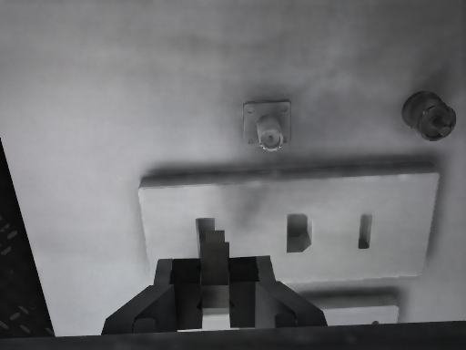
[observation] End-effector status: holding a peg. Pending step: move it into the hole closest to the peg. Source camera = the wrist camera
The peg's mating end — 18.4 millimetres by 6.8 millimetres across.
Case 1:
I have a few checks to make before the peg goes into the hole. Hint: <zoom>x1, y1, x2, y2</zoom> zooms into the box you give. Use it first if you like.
<zoom>130, 160, 300, 330</zoom>
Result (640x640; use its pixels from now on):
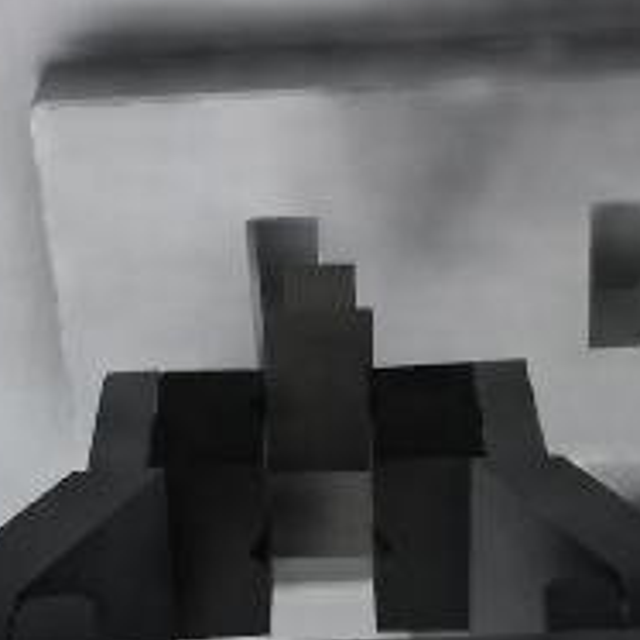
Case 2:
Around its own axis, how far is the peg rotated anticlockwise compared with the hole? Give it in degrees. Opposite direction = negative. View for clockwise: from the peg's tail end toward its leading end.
-2
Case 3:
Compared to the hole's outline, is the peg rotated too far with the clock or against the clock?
with
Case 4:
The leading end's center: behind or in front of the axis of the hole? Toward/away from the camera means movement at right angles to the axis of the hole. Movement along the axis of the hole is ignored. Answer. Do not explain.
In front
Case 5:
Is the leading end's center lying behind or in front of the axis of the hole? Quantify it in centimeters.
In front, 0.35 cm
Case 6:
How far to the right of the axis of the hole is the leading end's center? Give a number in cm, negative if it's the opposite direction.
0.37
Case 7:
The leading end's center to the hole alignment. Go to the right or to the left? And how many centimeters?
Left, 0.37 cm
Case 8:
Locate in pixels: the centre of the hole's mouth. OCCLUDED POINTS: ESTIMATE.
(287, 295)
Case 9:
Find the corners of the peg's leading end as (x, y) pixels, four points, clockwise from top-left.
(285, 264), (355, 263), (356, 413), (290, 414)
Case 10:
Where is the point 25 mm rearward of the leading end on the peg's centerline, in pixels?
(320, 510)
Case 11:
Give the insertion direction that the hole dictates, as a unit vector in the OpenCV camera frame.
[-0.03, -0.44, 0.90]
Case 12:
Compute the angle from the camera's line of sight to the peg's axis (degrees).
36°
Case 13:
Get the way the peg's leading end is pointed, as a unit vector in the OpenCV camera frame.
[-0.03, -0.46, 0.89]
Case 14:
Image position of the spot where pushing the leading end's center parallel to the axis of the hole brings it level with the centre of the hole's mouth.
(322, 268)
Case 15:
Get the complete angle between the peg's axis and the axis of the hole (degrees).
1°
